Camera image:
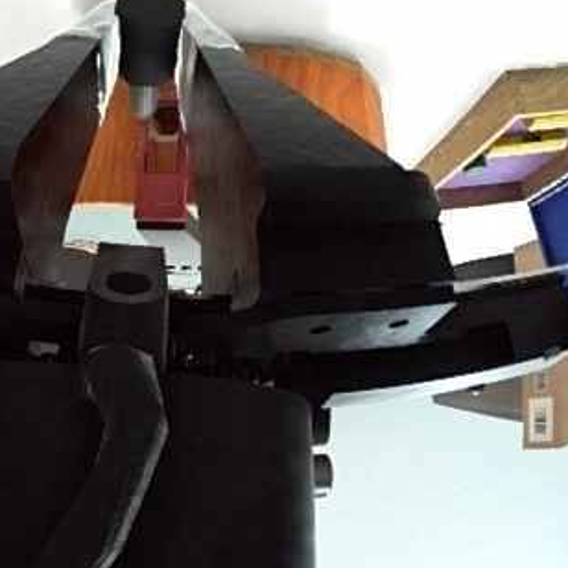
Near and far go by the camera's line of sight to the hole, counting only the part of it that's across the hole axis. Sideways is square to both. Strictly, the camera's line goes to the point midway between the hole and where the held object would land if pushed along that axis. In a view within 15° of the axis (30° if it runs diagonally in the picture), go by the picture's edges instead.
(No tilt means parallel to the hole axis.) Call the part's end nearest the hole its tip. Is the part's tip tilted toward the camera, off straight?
Yes.

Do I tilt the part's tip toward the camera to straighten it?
No.

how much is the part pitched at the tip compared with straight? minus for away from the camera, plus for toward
+3°

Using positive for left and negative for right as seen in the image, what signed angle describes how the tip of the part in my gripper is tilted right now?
19°

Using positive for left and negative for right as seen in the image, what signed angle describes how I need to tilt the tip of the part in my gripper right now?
-19°

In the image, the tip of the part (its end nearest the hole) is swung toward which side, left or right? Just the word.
left

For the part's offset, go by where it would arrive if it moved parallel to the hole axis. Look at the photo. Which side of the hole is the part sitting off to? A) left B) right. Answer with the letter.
A

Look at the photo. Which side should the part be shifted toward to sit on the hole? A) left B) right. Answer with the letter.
B
